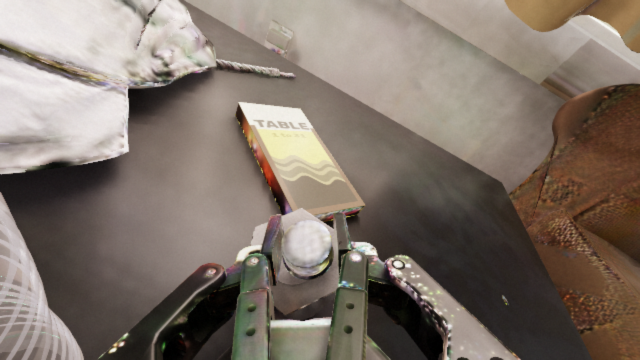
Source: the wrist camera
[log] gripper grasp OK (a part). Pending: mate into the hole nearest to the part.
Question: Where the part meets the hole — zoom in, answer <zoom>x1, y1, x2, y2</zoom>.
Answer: <zoom>270, 170, 440, 340</zoom>
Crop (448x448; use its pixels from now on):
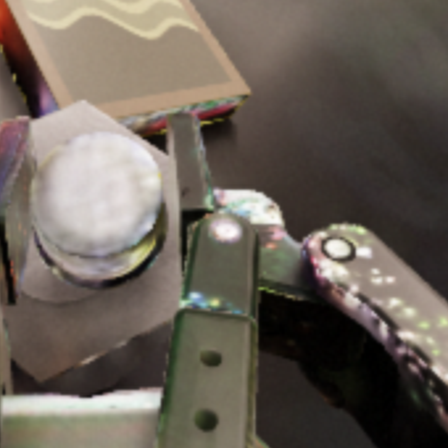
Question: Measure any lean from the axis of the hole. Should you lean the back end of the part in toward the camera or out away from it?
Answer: toward
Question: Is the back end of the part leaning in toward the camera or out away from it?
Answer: away
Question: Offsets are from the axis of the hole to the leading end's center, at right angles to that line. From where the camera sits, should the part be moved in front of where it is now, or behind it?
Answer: behind
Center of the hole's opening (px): (63, 227)
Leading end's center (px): (100, 222)
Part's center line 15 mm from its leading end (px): (96, 196)
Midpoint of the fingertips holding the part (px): (102, 148)
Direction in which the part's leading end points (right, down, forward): [0.03, 0.61, 0.79]
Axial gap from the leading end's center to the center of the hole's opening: 9.1 mm
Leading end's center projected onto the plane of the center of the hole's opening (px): (103, 232)
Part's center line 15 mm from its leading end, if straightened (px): (96, 203)
